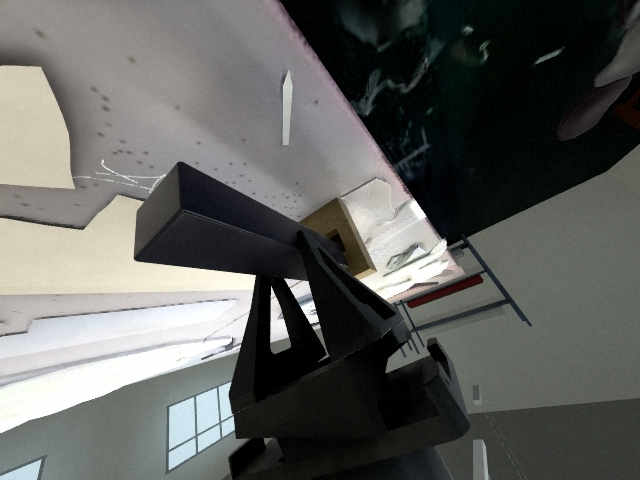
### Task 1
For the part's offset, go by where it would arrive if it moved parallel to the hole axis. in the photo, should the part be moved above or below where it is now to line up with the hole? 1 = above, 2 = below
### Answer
1
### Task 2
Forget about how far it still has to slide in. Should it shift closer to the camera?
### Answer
No
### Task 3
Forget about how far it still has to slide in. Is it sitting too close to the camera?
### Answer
Yes
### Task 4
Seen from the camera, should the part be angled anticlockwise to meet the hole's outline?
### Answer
No
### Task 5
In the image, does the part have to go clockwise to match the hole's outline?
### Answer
Yes.
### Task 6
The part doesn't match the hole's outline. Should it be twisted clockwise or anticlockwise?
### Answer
clockwise
